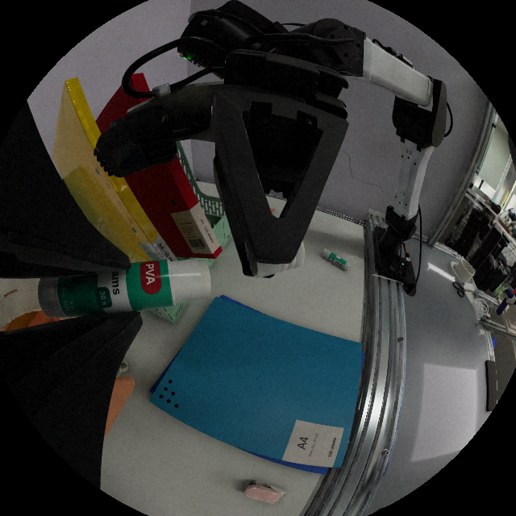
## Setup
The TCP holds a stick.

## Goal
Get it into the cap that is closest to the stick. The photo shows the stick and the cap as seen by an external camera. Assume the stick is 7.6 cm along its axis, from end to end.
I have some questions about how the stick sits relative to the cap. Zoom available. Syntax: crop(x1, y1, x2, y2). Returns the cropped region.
crop(100, 140, 320, 360)
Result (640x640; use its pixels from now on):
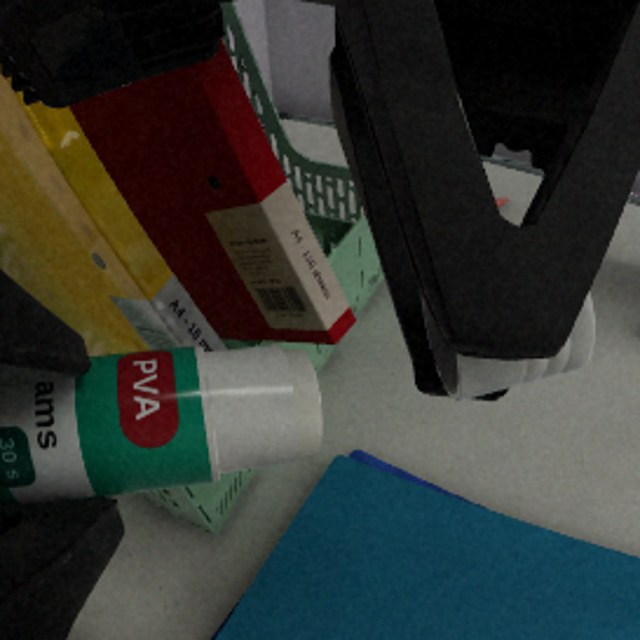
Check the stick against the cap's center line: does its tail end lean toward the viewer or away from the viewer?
toward
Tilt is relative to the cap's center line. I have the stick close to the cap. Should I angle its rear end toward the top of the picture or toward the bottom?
Bottom
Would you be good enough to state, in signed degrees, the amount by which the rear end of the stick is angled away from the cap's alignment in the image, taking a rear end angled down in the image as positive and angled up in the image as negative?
-6°
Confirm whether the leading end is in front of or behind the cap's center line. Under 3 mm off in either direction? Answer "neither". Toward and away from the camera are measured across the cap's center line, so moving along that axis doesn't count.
behind
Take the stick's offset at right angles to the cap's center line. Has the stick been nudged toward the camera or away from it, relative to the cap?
Away from it
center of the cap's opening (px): (439,334)
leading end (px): (310,400)
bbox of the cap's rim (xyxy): [422, 273, 458, 394]
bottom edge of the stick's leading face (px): (318,452)
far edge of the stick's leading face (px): (300,400)
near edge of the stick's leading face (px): (322,401)
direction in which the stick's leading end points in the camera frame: [0.88, -0.10, 0.47]
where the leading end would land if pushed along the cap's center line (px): (439,369)
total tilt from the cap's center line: 16 degrees
